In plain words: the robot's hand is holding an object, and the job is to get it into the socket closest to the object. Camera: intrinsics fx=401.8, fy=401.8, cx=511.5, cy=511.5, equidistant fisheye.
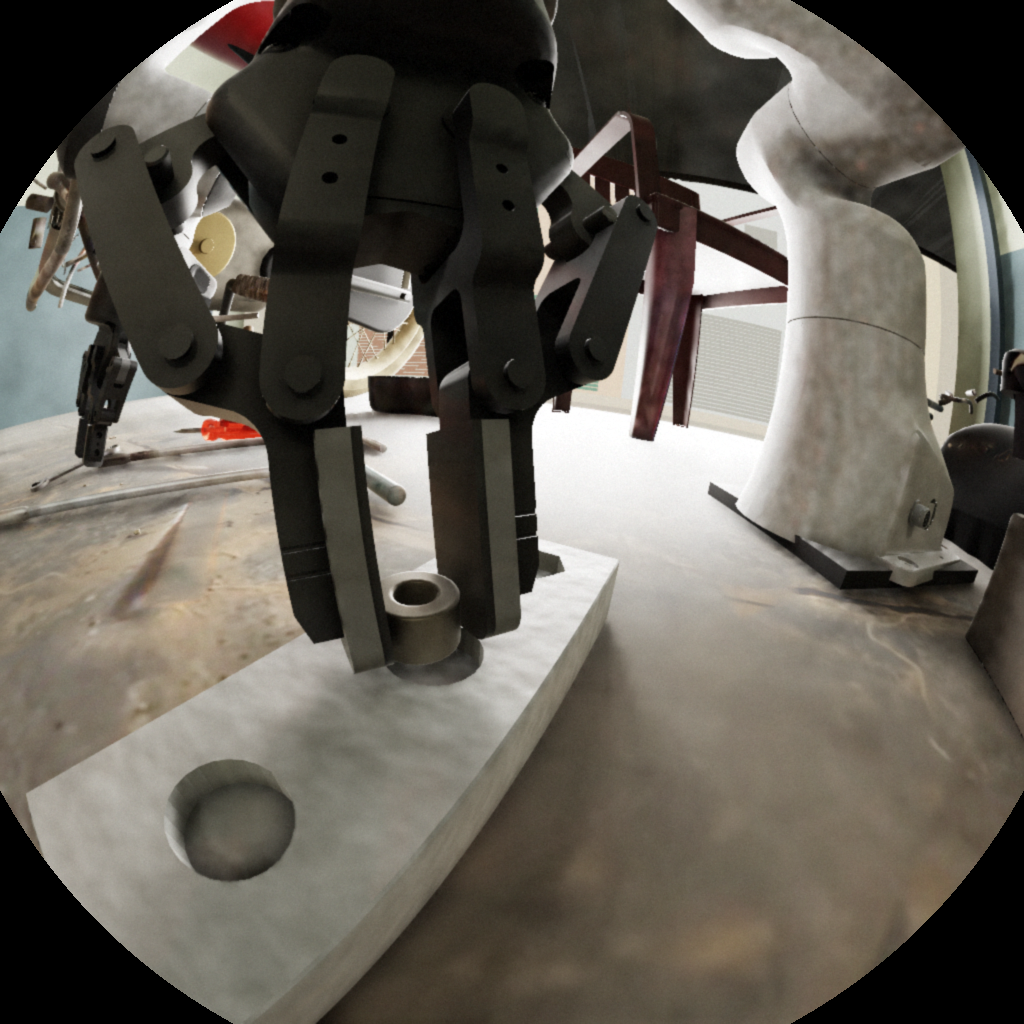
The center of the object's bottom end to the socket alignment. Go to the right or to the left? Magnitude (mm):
right, 2.9 mm
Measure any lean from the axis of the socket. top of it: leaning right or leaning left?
left
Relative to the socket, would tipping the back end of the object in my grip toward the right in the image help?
Yes
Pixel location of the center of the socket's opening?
(432, 650)
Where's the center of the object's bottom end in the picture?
(417, 637)
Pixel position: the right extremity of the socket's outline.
(483, 649)
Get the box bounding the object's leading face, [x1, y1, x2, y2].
[375, 613, 460, 666]
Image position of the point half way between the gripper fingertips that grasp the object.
(417, 598)
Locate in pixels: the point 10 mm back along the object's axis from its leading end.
(414, 595)
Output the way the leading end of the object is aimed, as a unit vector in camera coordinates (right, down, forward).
[-0.07, 0.93, 0.35]
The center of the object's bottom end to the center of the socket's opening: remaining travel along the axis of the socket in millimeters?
2.9 mm
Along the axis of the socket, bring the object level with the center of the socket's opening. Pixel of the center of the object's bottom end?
(418, 649)
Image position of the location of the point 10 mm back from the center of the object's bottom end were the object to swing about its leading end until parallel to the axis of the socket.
(416, 594)
